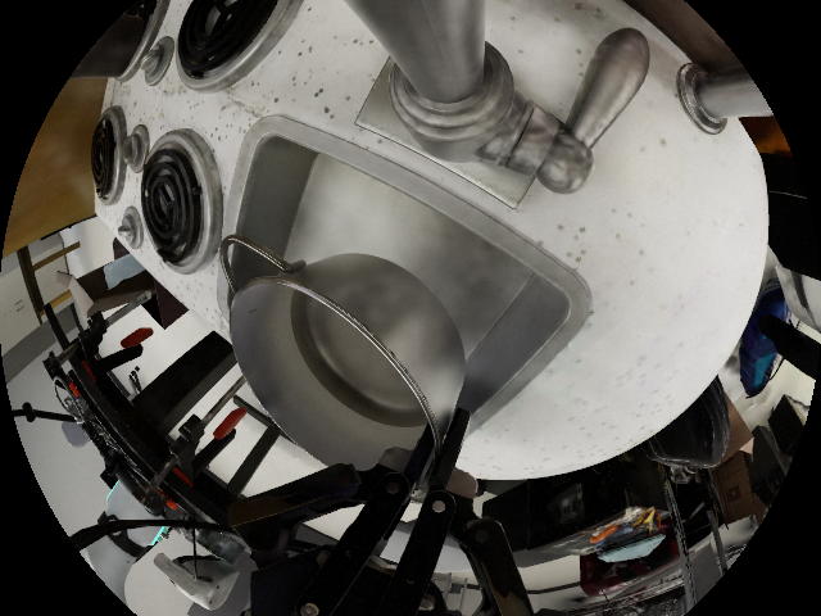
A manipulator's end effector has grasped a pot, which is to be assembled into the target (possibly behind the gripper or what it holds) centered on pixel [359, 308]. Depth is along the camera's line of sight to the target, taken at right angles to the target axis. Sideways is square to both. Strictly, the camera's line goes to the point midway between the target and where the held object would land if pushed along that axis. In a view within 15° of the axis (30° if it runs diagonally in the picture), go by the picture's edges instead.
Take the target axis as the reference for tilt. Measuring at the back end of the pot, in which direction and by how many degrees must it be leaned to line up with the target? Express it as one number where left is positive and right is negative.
-10°

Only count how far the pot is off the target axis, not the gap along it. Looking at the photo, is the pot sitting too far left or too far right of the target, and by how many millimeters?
Too far right, 20.9 mm

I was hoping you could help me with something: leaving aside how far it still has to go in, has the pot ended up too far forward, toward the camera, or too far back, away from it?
back

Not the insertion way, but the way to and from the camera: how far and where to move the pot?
3.0 mm closer to the camera
